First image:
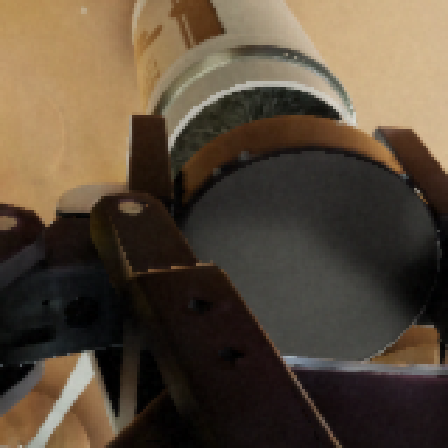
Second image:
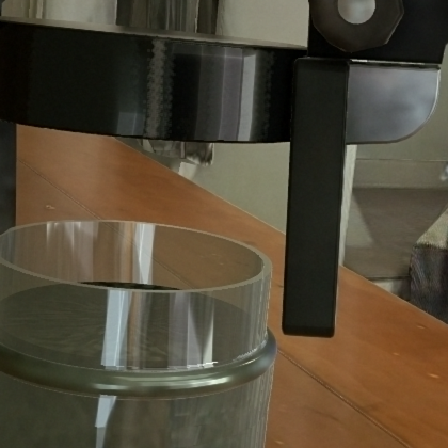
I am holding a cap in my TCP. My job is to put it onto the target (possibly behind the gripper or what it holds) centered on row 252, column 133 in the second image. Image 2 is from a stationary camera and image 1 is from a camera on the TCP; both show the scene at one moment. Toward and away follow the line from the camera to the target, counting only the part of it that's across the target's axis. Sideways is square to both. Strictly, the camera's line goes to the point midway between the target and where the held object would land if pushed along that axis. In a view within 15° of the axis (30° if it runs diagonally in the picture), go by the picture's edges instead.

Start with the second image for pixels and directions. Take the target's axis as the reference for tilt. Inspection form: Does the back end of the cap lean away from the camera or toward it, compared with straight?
The back end leans 3.1° away from the camera.
